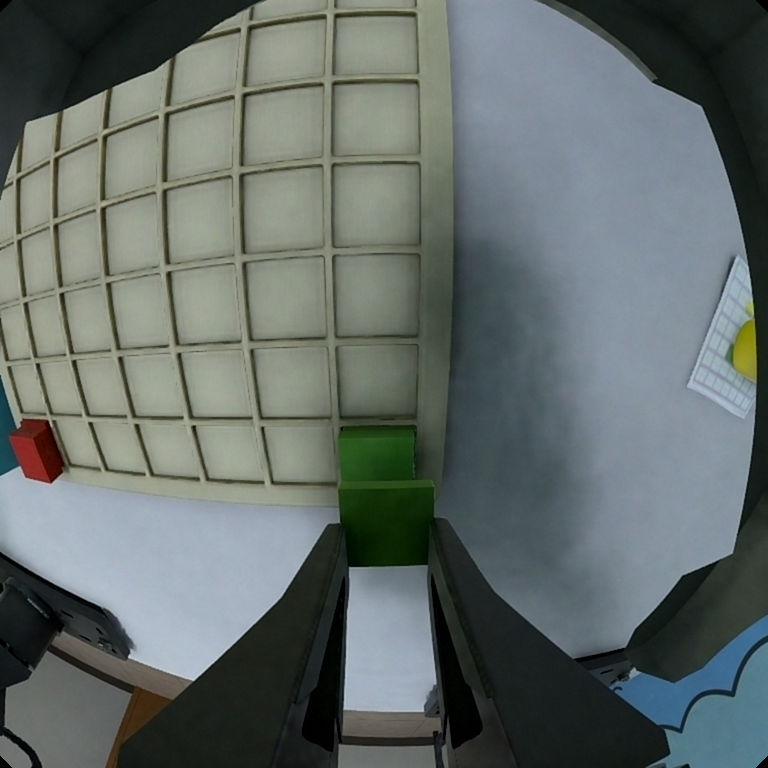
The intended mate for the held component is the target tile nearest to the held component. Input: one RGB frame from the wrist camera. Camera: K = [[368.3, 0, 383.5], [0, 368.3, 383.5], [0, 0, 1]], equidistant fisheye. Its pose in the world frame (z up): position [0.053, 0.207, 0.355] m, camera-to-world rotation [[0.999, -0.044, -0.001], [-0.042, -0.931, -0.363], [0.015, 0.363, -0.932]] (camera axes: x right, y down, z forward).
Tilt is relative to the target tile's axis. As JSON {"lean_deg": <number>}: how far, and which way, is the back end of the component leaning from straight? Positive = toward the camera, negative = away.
{"lean_deg": 14}
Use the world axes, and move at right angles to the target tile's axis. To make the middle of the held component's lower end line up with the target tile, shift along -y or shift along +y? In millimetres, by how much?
+y, 0.1 mm
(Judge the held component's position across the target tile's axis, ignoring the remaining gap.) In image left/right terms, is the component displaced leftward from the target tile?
No
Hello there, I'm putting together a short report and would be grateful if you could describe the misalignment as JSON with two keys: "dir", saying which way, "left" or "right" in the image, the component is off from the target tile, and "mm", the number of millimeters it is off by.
{"dir": "right", "mm": 2.8}
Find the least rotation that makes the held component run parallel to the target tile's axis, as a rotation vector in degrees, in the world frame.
[14, 0, 0]
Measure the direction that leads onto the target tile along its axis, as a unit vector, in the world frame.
[0.00, 0.00, -1.00]
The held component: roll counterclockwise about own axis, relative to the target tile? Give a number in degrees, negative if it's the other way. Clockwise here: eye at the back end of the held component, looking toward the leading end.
0
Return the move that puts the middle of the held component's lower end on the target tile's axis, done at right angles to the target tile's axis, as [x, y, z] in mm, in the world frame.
[-2.8, 0.1, 0.0]
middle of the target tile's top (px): (376, 469)
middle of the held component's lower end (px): (386, 520)
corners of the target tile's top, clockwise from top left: (336, 438), (414, 436), (413, 497), (342, 498)
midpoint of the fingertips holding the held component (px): (387, 533)
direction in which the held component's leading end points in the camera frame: [-0.01, -0.13, 0.99]
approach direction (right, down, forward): [-0.01, -0.36, 0.93]
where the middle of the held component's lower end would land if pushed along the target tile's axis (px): (385, 469)
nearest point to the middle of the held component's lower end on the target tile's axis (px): (376, 520)
